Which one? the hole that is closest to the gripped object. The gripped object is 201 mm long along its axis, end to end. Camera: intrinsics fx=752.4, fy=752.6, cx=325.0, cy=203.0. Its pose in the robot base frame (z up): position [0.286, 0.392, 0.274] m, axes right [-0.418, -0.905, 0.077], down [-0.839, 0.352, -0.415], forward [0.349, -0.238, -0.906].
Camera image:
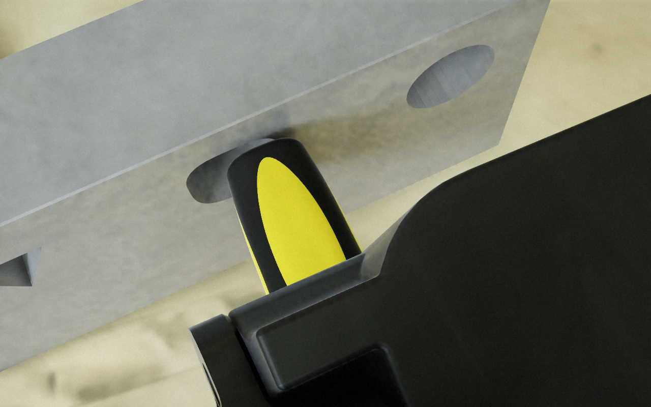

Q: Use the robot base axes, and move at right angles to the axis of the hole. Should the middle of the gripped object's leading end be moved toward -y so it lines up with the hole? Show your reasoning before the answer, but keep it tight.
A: Move to the right ≈ -8.0 mm, along [0.00, -0.98, 0.18]
Move further from the camera ≈ 4.4 mm, along [0.00, -0.18, -0.98]
y: -8.0 × -0.98 + 4.4 × -0.18 = 7.0 mm
Final answer: No

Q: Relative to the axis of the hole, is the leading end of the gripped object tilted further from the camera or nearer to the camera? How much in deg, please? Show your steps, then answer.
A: If it were straight, the gripped object would be seen about 64° from end-on
It's seen about 61° from end-on
Its back end leans 64 - 61 = 3° nearer to the camera, so its leading end points further from the camera
Final answer: 3 degrees further

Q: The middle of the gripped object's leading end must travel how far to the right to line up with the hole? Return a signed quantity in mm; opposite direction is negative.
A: -8.0

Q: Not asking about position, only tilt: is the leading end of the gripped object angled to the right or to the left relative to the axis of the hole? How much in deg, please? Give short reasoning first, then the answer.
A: Leading end at (263, 159)
30 mm back along its center line: (305, 252)
If it were straight, that would be at (308, 254)
The difference has a component of 2.5 px to the left
At about 3.9 px/mm, that's 2.5 / 3.9 = 0.6 mm
Its back end leans asin(0.6 / 30) = 1° that way, so its leading end points to the right
Final answer: 1 degree right

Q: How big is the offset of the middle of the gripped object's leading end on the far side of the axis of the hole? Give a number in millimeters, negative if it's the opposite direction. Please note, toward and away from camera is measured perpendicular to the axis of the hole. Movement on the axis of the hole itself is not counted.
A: -4.4

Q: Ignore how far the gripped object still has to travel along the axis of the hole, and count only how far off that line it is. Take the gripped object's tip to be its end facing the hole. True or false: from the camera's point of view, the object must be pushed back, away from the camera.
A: True

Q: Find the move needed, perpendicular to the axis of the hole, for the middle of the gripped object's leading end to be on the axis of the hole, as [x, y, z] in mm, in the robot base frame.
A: [0.0, 7.1, -5.8]

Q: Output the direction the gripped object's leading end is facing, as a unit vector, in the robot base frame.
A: [1.00, -0.03, -0.06]

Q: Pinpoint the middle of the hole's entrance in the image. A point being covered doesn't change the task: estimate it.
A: (237, 172)

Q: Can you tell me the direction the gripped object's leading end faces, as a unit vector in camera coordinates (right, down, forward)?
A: [-0.39, -0.82, 0.41]

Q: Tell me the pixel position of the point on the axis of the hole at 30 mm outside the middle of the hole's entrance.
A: (280, 266)

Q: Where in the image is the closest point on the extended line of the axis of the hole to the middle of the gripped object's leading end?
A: (239, 177)

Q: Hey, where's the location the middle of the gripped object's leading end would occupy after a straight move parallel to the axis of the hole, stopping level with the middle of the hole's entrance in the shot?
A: (260, 153)
